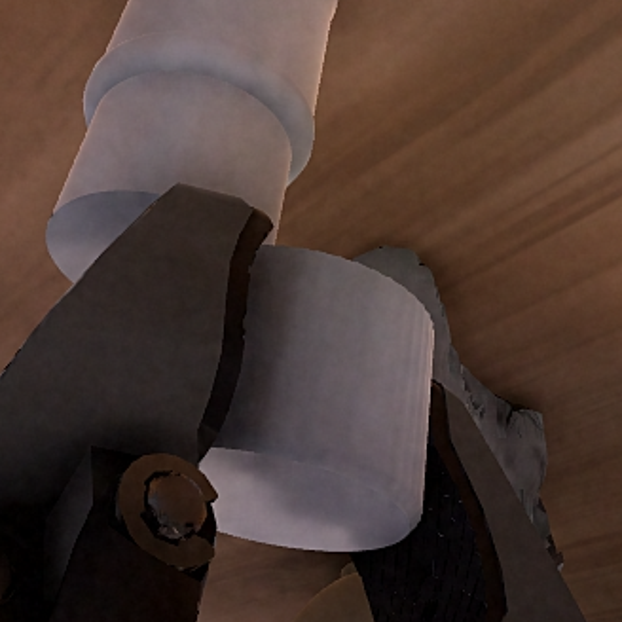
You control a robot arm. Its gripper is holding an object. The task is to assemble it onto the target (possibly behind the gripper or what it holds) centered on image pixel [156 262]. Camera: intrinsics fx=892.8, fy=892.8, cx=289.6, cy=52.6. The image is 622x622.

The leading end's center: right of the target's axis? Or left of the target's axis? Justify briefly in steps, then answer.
Leading end at [298, 317], target at [156, 262]
Gap along the axis ≈ 4.6 mm
Pushed straight on, it lands at [303, 287]
Its miss has a component of 149.1 px right
Scale that way ≈ 7.11 px/mm
Offset = 149.1 / 7.11 = 21.0 mm
Final answer: Right

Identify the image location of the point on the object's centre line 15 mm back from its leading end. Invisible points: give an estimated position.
[278, 427]

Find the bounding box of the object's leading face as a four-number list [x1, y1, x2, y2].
[167, 244, 434, 377]

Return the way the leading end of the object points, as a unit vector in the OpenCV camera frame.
[0.17, -0.72, 0.67]
